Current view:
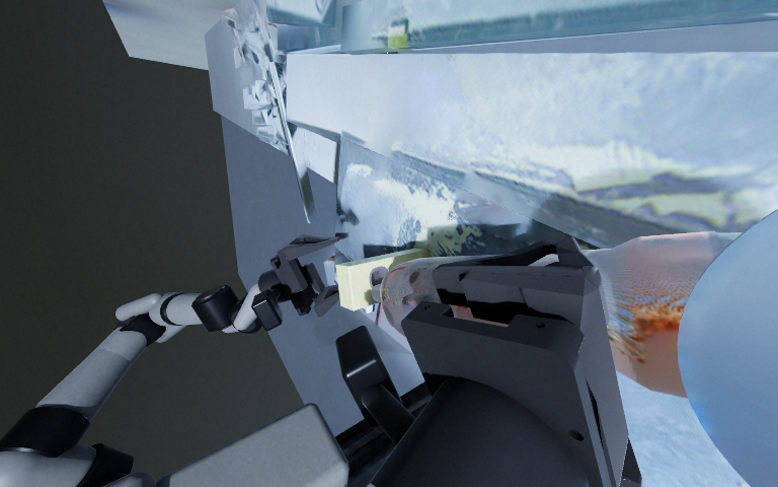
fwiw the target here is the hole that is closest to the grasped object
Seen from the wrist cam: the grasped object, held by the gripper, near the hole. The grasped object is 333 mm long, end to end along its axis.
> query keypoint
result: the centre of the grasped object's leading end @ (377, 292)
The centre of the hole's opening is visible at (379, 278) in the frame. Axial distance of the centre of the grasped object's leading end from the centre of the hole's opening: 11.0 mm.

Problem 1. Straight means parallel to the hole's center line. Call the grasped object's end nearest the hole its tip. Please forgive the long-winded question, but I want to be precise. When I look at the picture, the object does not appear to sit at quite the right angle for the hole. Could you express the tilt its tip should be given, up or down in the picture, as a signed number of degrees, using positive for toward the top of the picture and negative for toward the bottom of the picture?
+7°
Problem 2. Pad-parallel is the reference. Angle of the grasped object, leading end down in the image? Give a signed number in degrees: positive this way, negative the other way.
1
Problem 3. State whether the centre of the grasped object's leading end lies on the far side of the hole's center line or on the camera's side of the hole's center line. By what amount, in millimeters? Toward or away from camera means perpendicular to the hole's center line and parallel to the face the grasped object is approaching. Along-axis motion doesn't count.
Camera's side, 6.0 mm
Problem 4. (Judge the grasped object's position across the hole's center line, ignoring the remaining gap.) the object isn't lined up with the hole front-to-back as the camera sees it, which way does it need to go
back, away from the camera
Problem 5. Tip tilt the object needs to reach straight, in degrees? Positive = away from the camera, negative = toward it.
+4°
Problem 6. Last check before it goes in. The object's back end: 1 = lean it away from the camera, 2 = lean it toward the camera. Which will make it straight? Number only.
2
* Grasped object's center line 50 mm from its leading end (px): (414, 294)
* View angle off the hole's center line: 36 degrees
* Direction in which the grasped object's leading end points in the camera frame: [-0.68, 0.09, 0.73]
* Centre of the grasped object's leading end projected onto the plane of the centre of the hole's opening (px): (371, 291)
